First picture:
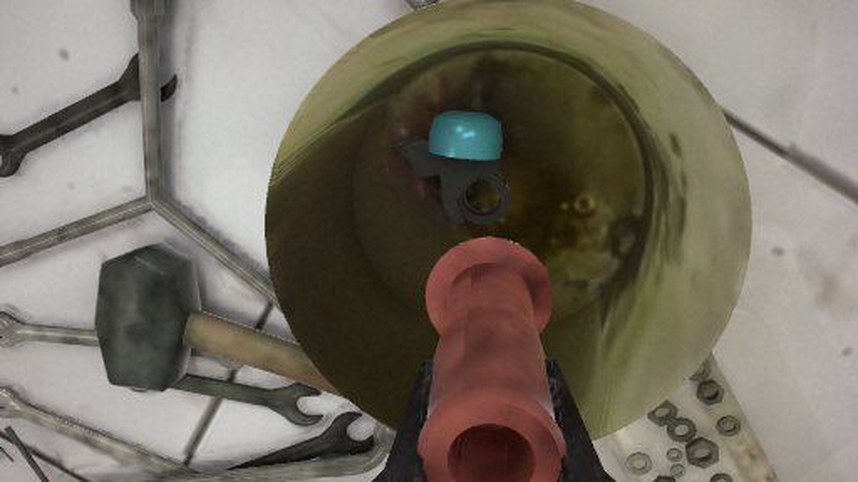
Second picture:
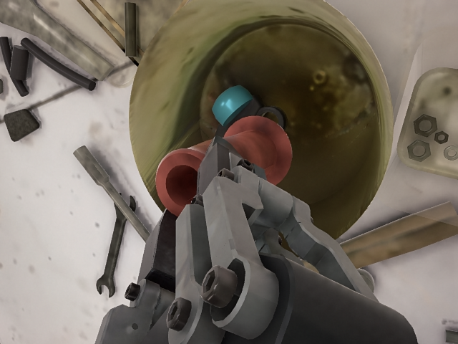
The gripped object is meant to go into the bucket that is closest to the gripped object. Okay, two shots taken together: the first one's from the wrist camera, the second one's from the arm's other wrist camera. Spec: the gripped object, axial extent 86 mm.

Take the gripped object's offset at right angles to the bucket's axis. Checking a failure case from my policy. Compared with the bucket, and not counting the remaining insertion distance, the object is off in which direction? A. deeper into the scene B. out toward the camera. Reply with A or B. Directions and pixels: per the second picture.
B
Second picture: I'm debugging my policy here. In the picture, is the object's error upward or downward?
Downward
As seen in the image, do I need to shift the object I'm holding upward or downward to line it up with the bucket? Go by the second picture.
upward
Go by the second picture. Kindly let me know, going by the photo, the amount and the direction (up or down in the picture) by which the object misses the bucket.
Down, 14.1 mm
